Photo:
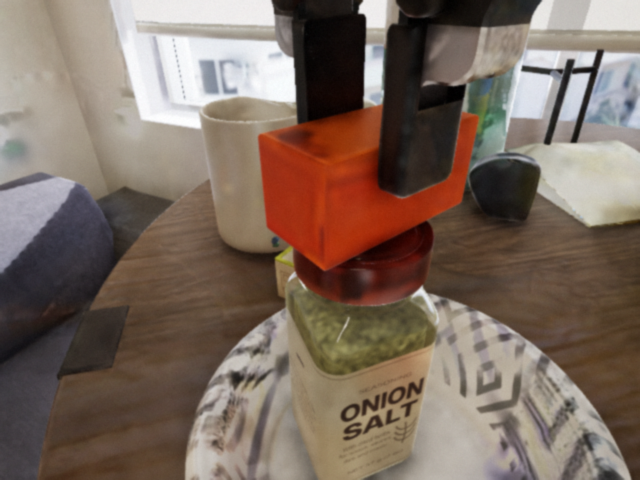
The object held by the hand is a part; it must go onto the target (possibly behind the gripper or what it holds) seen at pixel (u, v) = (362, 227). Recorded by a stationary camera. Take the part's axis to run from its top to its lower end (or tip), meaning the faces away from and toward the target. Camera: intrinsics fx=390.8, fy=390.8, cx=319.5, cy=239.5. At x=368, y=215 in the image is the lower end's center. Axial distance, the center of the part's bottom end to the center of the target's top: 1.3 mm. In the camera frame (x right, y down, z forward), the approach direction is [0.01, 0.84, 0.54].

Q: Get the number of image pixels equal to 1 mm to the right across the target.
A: 3.3
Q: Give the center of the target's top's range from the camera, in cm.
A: 12.1 cm
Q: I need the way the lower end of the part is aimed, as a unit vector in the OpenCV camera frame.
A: [0.01, 0.84, 0.55]
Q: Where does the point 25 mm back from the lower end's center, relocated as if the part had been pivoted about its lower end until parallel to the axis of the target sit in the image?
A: x=373, y=138
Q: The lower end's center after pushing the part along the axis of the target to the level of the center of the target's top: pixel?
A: x=368, y=218
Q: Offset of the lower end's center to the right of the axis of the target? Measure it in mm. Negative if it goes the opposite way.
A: +2
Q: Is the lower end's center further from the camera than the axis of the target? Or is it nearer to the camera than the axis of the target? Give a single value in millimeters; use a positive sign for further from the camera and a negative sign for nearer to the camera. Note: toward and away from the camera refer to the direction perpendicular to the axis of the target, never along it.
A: +6
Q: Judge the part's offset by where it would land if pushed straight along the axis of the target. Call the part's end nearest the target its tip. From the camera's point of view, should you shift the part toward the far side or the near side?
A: The near side
